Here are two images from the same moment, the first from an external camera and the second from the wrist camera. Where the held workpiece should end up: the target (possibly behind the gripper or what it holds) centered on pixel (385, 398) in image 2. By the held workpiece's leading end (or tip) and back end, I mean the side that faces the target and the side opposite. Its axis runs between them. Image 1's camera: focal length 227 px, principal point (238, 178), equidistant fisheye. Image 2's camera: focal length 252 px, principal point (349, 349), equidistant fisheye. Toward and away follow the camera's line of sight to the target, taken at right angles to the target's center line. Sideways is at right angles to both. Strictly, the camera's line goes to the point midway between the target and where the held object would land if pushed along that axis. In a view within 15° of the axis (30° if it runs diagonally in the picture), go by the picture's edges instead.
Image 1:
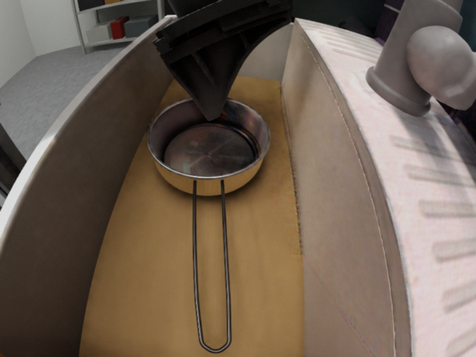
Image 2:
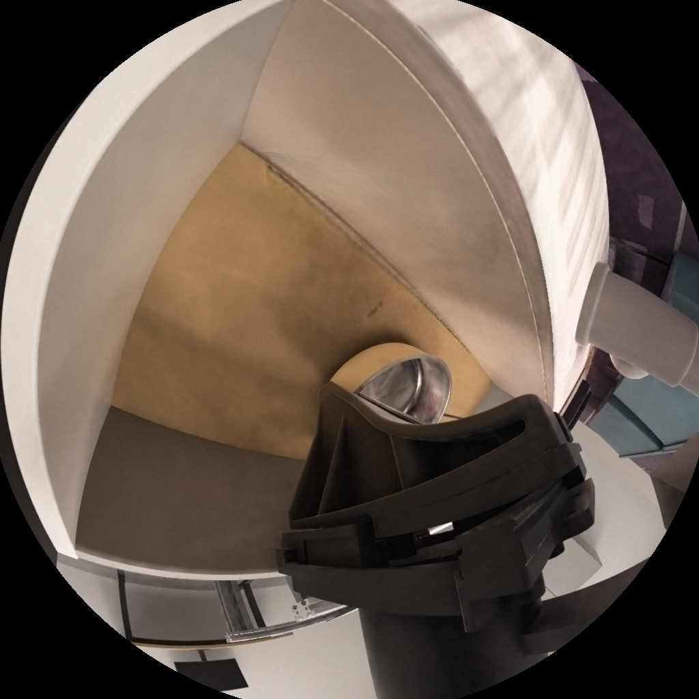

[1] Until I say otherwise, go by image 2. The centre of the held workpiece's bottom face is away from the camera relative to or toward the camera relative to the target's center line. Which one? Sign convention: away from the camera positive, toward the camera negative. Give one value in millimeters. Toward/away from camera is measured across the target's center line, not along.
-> -13.8
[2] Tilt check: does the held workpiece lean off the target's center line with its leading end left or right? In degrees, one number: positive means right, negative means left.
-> -1
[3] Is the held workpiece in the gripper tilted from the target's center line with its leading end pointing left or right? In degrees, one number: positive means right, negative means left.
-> -1
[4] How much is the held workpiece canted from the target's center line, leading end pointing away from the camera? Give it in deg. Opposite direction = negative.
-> 1
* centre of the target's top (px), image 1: (209, 170)
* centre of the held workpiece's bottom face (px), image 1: (208, 155)
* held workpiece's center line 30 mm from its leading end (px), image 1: (208, 129)
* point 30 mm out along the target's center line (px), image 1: (208, 145)
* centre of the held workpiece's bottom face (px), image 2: (373, 398)
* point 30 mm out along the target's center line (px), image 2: (409, 421)
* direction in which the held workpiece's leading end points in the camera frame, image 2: [-0.47, -0.40, 0.79]
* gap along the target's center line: 2.4 mm
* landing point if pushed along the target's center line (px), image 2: (371, 396)
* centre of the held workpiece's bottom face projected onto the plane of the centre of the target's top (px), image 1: (208, 157)
